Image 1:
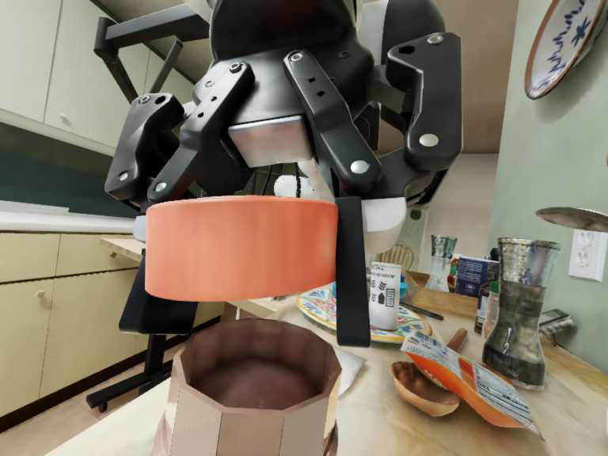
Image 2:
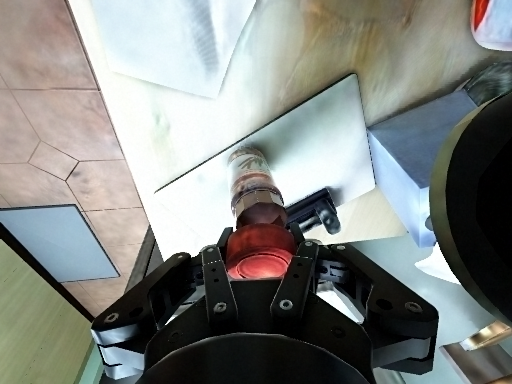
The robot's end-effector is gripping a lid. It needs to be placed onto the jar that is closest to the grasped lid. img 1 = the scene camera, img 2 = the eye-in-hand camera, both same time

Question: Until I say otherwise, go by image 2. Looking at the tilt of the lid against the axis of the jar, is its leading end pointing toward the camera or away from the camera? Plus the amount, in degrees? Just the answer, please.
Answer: Toward, 1°

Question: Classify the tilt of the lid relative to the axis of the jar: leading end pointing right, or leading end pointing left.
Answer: Right

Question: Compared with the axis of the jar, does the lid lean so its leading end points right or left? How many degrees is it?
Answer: Right, 10°

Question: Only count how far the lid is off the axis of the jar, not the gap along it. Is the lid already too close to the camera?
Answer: No

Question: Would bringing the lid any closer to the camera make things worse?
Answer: No
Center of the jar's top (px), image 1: (262, 350)
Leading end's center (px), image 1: (254, 272)
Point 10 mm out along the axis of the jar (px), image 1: (267, 318)
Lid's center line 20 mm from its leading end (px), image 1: (252, 208)
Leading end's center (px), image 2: (261, 245)
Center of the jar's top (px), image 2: (262, 222)
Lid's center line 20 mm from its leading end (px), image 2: (262, 268)
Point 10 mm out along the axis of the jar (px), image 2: (264, 230)
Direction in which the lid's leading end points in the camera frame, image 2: [-0.01, -0.63, 0.78]
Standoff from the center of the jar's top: 24 mm
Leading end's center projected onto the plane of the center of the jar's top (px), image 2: (256, 225)
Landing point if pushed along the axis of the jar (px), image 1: (243, 348)

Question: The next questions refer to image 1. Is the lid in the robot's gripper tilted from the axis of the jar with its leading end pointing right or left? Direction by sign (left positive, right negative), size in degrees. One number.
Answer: -10
